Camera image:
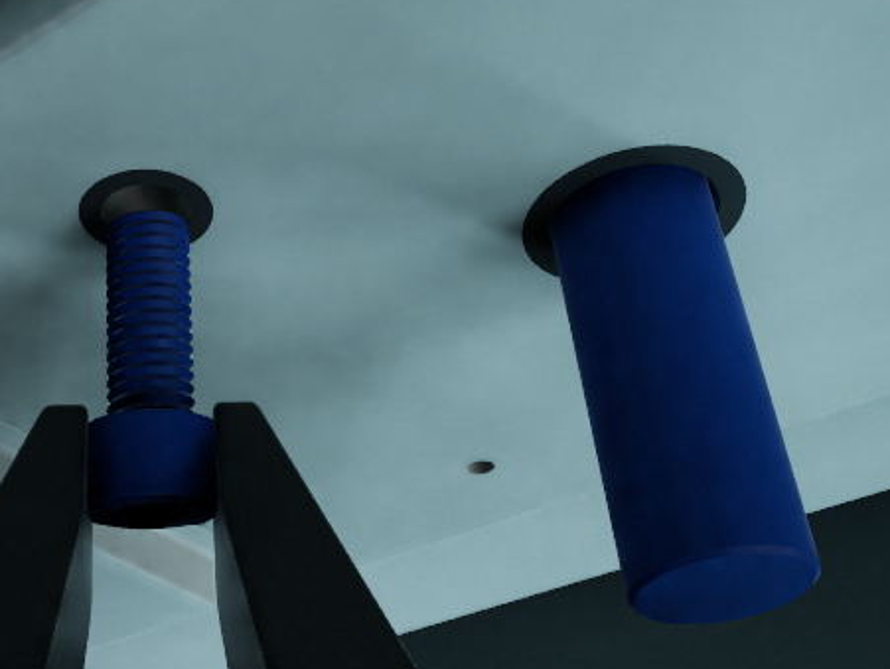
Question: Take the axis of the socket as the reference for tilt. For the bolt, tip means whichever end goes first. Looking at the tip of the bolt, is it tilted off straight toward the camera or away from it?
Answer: Toward

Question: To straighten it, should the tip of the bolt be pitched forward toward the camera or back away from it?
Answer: The tip should be pitched back away from the camera.
